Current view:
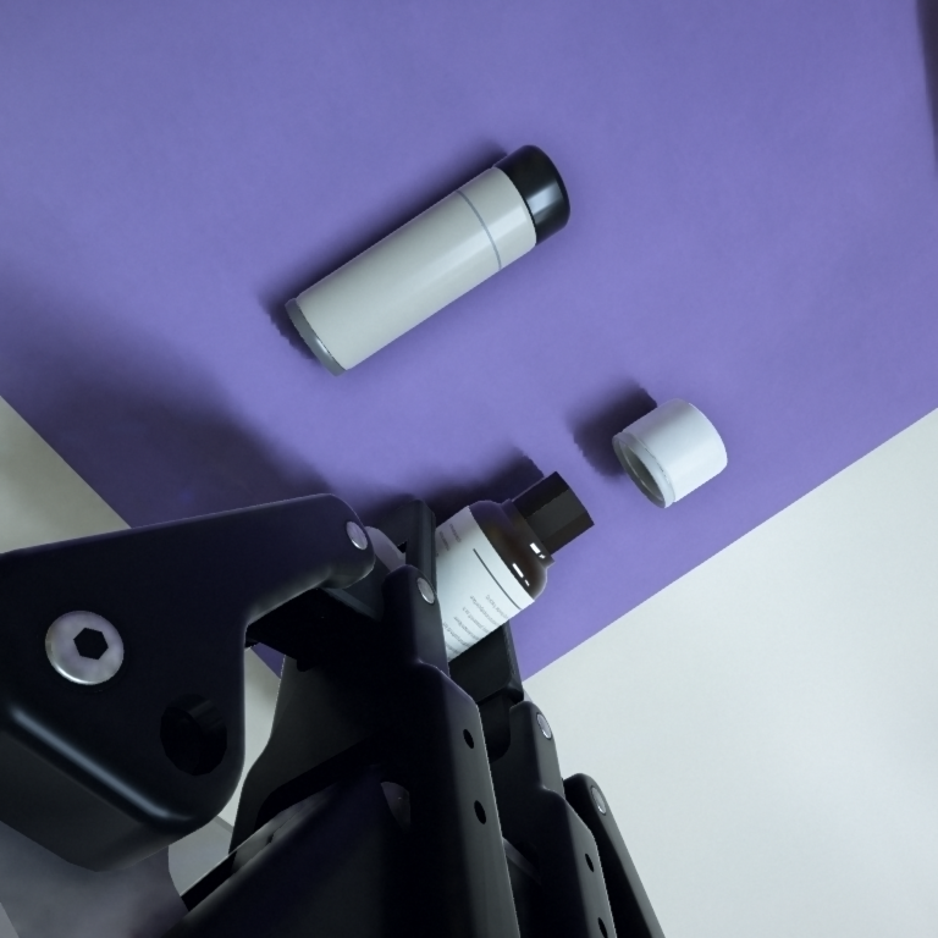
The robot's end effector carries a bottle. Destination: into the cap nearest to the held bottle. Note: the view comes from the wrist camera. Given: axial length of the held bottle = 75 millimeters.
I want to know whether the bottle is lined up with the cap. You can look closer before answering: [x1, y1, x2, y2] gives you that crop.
[270, 280, 670, 680]
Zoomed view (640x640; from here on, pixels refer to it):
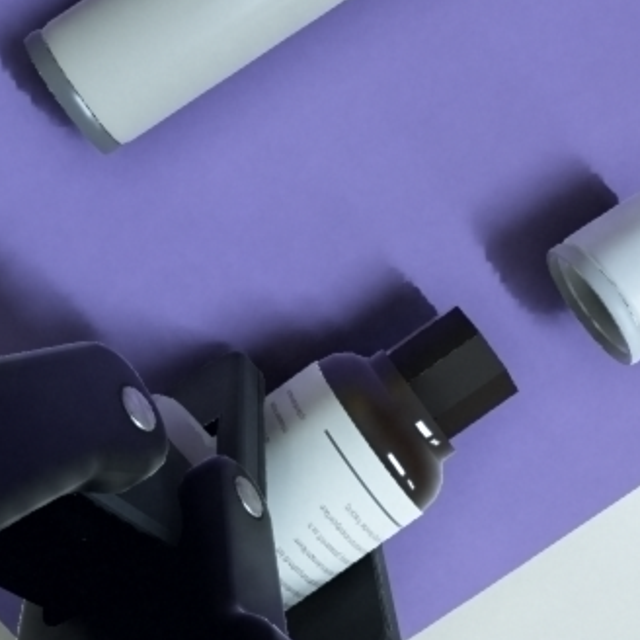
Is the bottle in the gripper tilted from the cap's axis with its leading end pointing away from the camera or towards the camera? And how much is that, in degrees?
1 degree towards
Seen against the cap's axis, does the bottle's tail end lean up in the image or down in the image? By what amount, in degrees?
2 degrees down
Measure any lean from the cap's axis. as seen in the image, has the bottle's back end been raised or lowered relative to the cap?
it's been lowered.
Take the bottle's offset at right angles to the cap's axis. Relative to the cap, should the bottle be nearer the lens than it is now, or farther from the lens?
Farther
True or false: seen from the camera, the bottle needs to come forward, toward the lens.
False
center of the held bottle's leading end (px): [485, 346]
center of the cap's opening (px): [587, 308]
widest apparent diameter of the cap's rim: 126 px
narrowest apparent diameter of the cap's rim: 29 px
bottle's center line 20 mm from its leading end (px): [378, 423]
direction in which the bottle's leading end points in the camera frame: [0.81, -0.58, -0.03]
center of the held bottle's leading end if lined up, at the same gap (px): [497, 367]
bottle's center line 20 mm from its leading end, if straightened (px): [375, 418]
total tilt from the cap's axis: 2 degrees
